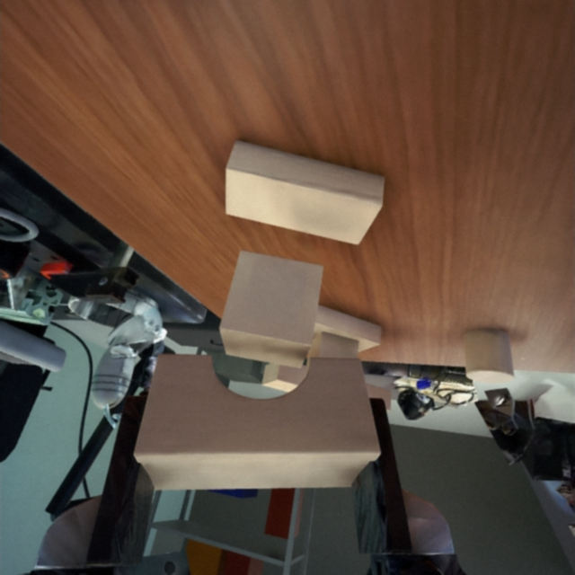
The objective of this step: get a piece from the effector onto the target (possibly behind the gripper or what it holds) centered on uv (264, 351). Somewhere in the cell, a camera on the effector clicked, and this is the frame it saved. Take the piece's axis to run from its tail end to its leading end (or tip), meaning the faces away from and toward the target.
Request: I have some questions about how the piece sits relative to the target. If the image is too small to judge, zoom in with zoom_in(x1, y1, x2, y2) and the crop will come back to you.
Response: zoom_in(120, 230, 410, 520)
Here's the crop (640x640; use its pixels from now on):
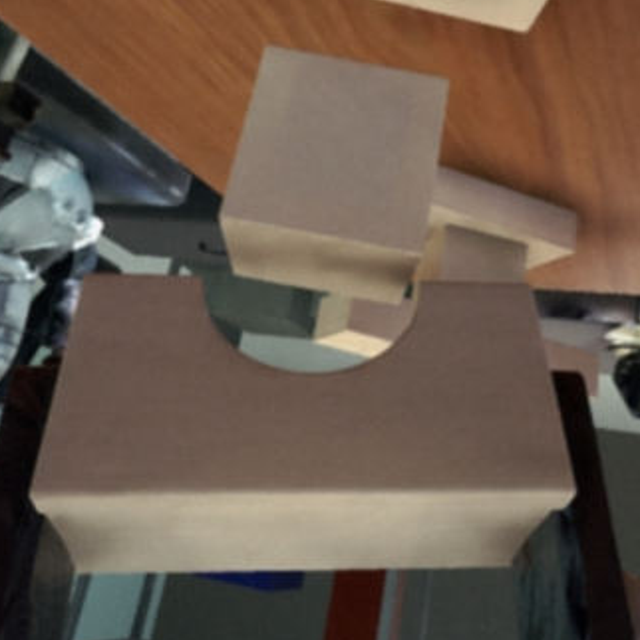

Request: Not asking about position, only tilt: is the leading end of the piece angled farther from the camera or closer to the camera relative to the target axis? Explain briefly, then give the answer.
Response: If it were straight, the piece would be seen about 79° from end-on
It's seen about 61° from end-on
Its tail end leans 79 - 61 = 18° closer to the camera, so its leading end points farther from the camera
Answer: Farther

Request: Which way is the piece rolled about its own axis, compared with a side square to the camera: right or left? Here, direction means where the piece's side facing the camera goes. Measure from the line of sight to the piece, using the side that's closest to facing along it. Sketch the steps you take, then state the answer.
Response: Across its leading end, its midline runs from (97, 326) to (508, 333)
Square to the camera, that would run from (98, 331) to (510, 329)
So it's rolled about 2° right
Answer: Right

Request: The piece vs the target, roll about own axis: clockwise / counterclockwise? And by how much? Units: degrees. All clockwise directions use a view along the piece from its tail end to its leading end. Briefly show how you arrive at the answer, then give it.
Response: Across its leading end, its midline runs from (97, 326) to (508, 333)
Matched to the target, that would run from (97, 326) to (509, 333)
So it's rolled about 0°
Answer: 0°

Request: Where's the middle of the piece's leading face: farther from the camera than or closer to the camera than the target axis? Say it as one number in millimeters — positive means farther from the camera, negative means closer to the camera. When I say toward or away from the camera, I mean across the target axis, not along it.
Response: -0.2

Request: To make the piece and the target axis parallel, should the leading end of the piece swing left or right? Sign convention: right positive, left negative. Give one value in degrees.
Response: +10

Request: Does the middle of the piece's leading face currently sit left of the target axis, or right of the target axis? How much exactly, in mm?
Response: Right, 0.5 mm

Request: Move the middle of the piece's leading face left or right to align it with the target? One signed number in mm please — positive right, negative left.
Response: -0.5

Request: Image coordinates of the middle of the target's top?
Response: (318, 267)

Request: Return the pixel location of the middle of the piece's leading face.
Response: (308, 330)

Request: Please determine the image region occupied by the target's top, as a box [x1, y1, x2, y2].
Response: [214, 217, 426, 308]

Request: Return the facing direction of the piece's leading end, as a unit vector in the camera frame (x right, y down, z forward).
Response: [-0.04, -0.72, 0.69]

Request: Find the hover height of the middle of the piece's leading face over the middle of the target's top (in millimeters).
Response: 9.6 mm

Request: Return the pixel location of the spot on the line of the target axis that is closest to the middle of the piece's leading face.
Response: (305, 329)

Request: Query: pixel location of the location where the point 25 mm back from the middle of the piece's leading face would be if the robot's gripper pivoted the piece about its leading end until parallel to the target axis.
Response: (270, 514)

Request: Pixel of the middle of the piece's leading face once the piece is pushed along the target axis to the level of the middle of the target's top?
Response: (321, 268)
